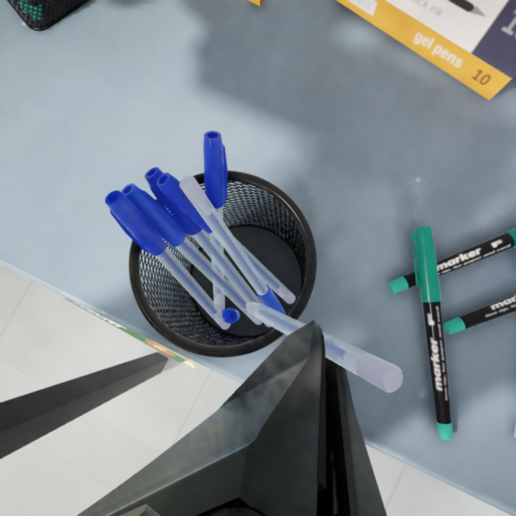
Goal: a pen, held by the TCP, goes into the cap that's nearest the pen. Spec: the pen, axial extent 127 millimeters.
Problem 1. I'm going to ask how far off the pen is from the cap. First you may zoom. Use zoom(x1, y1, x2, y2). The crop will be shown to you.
zoom(210, 250, 310, 350)
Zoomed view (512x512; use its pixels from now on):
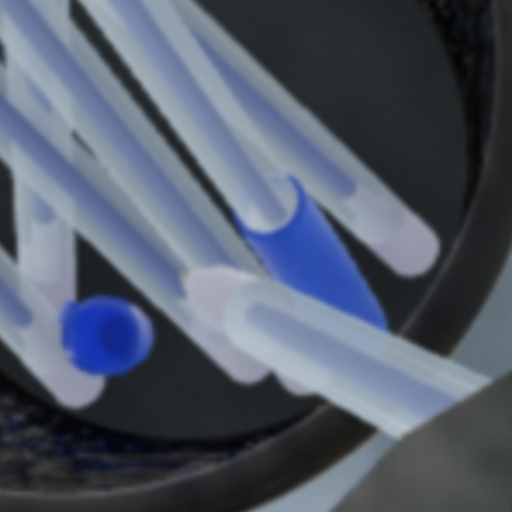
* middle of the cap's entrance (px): (100, 336)

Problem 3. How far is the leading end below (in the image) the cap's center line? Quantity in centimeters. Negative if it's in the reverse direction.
-0.7

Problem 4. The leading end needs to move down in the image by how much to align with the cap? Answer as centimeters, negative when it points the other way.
0.7

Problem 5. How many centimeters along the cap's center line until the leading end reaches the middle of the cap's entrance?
Unclear when looking along the axis: probably 0 to 2 cm. A look from the side would settle it.
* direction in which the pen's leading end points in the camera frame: [-0.34, -0.05, 0.94]
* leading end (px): (180, 276)
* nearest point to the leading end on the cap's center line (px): (88, 335)

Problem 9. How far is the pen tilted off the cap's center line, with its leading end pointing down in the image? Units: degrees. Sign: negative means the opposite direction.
-10.8

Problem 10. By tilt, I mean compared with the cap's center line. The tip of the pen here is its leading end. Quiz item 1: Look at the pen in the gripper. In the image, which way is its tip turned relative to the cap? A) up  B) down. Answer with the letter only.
A
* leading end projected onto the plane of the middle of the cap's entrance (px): (187, 280)

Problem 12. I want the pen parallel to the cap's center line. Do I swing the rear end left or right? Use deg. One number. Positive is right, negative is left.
-20.7

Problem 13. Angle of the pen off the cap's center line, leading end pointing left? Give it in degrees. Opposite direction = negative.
20.7
